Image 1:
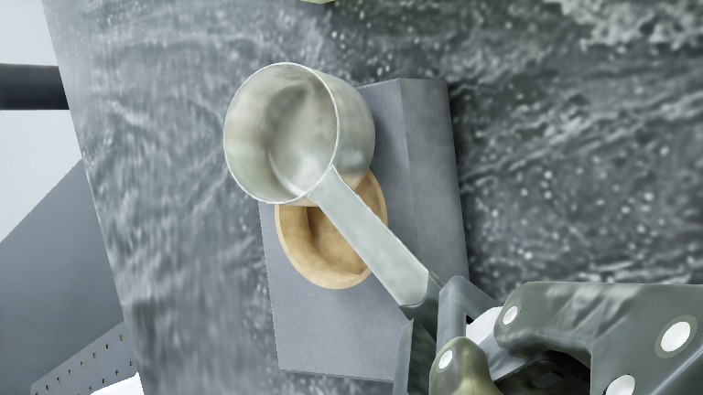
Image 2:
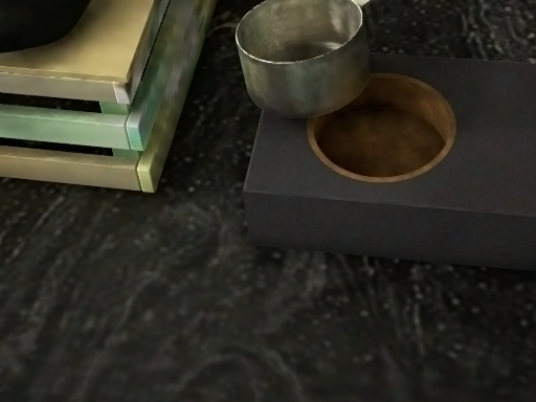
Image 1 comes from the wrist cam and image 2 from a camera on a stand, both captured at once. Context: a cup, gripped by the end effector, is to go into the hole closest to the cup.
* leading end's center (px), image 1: [321, 141]
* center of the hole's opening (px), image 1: [327, 217]
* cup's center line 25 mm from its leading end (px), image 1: [275, 132]
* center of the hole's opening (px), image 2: [381, 125]
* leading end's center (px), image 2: [309, 83]
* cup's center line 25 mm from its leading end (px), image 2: [297, 22]
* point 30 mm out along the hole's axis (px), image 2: [381, 61]
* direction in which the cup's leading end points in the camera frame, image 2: [0.18, 0.74, 0.65]
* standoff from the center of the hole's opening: 8.6 mm
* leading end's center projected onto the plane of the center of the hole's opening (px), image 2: [311, 101]
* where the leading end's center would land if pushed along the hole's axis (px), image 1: [338, 140]
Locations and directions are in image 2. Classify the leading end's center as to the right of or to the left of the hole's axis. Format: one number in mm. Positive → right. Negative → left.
-23.5
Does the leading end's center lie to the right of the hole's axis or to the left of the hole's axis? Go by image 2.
left
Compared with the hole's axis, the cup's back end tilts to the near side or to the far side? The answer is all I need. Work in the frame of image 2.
far side
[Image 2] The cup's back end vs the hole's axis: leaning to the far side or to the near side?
far side
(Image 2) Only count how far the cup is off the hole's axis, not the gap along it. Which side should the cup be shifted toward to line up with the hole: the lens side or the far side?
the lens side
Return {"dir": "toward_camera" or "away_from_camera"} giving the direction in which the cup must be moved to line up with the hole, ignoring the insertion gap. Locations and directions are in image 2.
{"dir": "toward_camera"}
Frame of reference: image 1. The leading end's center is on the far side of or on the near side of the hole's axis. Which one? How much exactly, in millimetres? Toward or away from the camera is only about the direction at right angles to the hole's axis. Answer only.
near side, 8.9 mm
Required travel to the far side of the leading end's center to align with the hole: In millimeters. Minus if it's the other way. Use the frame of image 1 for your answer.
8.9
